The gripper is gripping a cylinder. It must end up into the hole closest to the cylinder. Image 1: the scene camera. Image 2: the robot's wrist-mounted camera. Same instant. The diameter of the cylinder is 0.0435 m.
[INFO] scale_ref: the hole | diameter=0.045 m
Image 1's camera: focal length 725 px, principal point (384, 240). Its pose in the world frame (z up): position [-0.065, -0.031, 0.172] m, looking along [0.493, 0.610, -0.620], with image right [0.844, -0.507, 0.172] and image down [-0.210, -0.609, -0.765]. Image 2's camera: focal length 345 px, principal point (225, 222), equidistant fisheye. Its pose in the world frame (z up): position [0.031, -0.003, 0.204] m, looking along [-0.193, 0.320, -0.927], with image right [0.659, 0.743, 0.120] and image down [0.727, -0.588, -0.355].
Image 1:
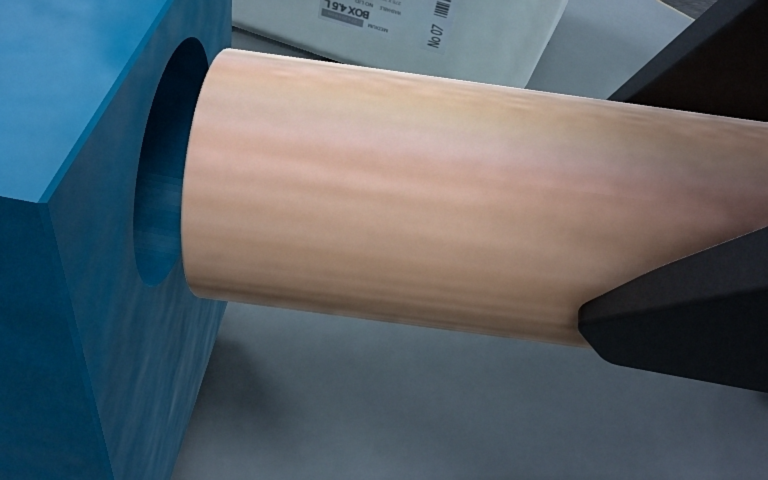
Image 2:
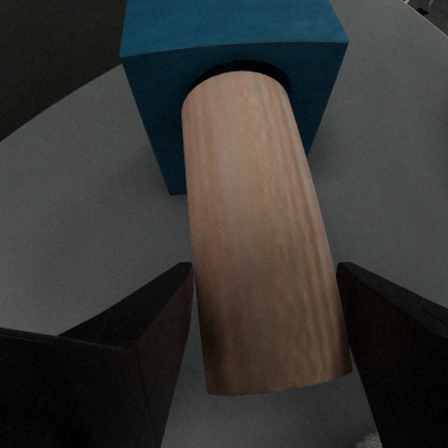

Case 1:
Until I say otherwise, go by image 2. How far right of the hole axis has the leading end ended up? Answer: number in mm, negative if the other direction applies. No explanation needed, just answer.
-2.7

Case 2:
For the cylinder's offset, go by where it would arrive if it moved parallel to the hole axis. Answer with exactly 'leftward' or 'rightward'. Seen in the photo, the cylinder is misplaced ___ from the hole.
leftward

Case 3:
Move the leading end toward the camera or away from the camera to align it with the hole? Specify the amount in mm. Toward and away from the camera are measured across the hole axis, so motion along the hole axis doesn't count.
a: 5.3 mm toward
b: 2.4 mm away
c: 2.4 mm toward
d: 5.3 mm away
b

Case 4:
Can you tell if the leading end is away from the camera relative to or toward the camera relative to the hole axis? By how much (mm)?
toward, 2.4 mm

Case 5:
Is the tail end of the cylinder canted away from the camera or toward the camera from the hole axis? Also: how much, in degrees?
toward, 3.1 degrees

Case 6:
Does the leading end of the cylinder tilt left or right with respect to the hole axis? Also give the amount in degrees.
left, 1.4 degrees
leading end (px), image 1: (216, 174)
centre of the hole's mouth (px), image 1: (177, 164)
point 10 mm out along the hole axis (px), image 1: (232, 174)
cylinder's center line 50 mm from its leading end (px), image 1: (496, 212)
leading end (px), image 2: (235, 110)
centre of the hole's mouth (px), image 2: (240, 98)
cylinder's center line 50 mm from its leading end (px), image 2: (255, 224)
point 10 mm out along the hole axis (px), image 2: (243, 117)
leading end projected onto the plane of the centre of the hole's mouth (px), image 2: (233, 95)
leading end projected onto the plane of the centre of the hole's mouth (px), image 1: (171, 166)

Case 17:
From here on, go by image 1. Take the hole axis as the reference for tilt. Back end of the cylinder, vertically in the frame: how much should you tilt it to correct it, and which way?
3.1°, down

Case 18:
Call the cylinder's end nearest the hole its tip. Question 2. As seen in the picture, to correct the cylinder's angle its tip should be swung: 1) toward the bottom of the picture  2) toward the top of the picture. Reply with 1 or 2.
2

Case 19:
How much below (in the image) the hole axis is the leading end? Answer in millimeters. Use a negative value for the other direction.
0.5
